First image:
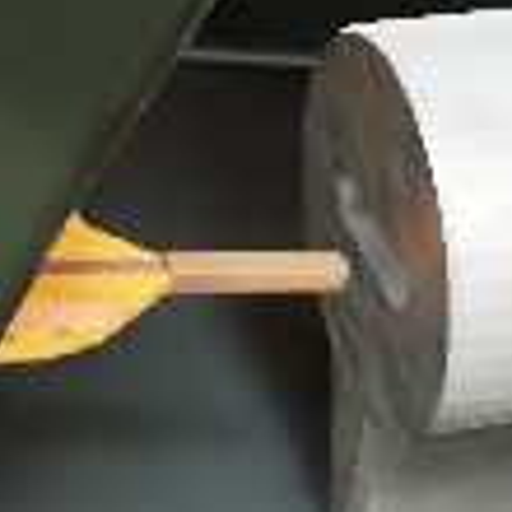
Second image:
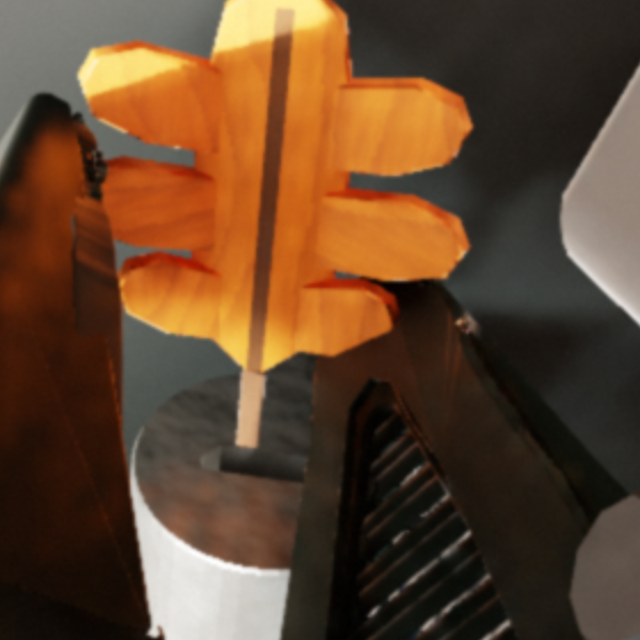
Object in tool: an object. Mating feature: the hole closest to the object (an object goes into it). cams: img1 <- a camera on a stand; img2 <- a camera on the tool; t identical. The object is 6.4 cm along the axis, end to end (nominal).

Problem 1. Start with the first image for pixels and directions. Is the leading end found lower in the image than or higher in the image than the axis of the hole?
lower
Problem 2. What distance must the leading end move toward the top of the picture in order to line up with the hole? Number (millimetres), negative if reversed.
1.7
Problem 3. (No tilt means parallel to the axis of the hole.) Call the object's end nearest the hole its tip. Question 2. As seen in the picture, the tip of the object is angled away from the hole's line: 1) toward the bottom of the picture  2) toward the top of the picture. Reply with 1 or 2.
1
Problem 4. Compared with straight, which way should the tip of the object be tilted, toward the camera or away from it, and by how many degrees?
Toward the camera, 6.3°
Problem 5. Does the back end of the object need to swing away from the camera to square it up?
Yes
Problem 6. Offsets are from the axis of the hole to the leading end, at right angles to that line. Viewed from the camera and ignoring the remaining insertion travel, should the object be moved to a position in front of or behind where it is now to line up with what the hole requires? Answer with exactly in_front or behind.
behind
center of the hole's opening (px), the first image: (371, 240)
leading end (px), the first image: (342, 270)
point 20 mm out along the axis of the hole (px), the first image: (89, 280)
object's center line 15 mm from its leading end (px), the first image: (133, 272)
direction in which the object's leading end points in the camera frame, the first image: [0.88, -0.05, 0.48]
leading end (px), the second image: (248, 440)
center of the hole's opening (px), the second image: (267, 464)
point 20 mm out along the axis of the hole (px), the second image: (284, 326)
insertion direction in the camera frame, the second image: [-0.08, 0.82, 0.57]
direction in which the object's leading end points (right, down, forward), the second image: [-0.06, 0.72, 0.69]
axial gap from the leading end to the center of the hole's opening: 2.9 mm
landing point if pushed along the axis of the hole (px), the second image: (246, 460)
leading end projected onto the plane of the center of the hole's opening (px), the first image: (382, 264)
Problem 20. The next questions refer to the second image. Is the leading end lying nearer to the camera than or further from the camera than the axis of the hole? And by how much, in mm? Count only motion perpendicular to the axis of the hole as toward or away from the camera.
further, 0.3 mm
